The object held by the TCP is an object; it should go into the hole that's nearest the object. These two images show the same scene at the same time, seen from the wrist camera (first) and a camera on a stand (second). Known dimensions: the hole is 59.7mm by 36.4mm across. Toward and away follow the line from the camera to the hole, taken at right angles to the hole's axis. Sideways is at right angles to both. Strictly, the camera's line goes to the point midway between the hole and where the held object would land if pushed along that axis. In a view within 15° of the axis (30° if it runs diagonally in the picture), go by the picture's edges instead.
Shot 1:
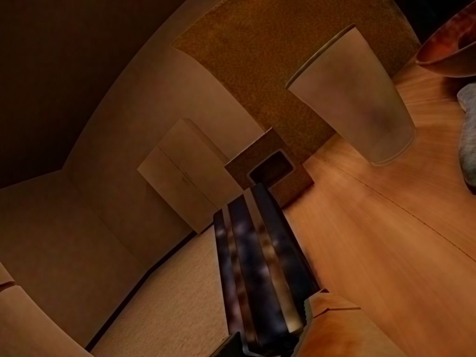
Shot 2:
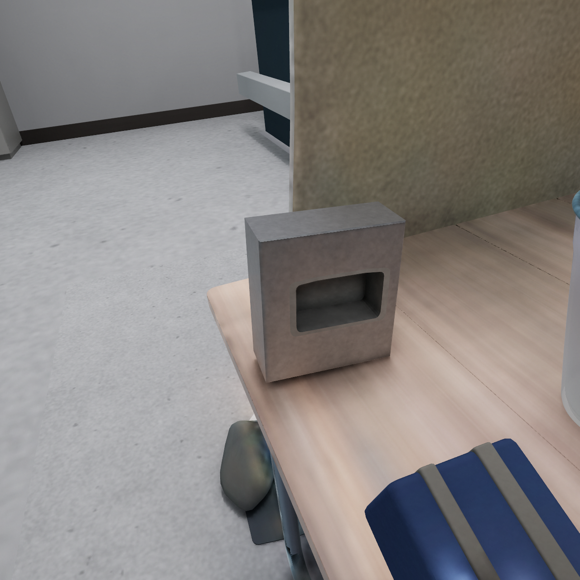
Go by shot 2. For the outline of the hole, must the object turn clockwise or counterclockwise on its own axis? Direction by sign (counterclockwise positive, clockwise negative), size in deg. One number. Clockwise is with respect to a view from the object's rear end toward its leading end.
5
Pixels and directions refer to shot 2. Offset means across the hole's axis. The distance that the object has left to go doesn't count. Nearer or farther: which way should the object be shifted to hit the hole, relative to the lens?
Farther
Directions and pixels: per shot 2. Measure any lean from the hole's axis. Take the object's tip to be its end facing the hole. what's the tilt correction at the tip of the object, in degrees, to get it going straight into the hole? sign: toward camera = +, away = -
-21°
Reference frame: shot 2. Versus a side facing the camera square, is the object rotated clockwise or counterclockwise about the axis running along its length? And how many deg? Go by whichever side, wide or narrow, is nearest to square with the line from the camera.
33 degrees clockwise
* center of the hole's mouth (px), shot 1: (271, 171)
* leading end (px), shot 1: (244, 207)
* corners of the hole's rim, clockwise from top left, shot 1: (247, 174), (279, 149), (294, 168), (263, 192)
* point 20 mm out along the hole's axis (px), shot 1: (270, 174)
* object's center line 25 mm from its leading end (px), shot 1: (249, 223)
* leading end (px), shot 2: (436, 470)
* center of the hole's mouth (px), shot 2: (340, 301)
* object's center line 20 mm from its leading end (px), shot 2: (467, 526)
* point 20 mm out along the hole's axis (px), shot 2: (352, 317)
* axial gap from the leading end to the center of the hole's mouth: 139 mm
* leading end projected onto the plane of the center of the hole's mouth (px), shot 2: (312, 293)
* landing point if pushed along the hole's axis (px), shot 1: (257, 174)
